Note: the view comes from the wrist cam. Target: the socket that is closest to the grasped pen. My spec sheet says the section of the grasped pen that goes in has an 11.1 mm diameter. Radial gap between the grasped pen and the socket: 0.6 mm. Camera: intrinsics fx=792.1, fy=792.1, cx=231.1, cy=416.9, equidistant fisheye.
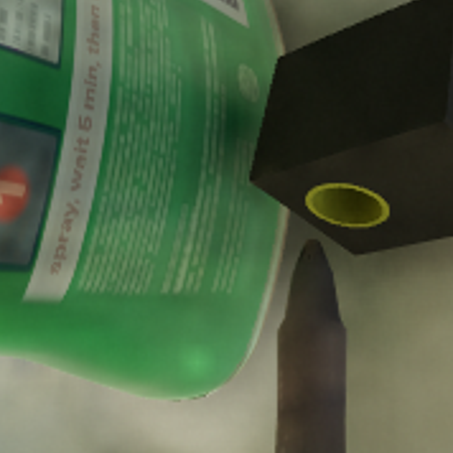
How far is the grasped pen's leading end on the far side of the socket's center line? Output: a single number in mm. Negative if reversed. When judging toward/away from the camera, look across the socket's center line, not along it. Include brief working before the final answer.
Leading end at (312, 242), socket at (347, 206)
Gap along the axis ≈ 8.7 mm
Pushed straight in, it lands at (321, 197)
Its miss has a component of 3.6 px toward the camera
Scale that way ≈ 2.9 px/mm
Offset = 3.6 / 2.9 = 1.2 mm
Answer: -1.2
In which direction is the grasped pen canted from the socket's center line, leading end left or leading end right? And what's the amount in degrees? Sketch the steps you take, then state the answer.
Leading end at (312, 242)
20 mm back along its center line: (312, 357)
If it were straight, that would be at (291, 355)
The difference has a component of 21.0 px right
At about 6.41 px/mm, that's 21.0 / 6.41 = 3.3 mm
Its rear end leans asin(3.3 / 20) = 9° that way, so its leading end points left
Answer: Left, 9 degrees
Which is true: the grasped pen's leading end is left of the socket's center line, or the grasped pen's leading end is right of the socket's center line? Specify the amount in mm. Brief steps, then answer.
Leading end at (312, 242), socket at (347, 206)
Gap along the axis ≈ 8.7 mm
Pushed straight in, it lands at (321, 197)
Its miss has a component of 27.2 px left
Scale that way ≈ 5.9 px/mm
Offset = 27.2 / 5.9 = 4.6 mm
Answer: Left, 4.6 mm
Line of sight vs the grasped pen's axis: 63 degrees
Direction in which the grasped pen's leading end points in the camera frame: [0.04, -0.97, 0.25]
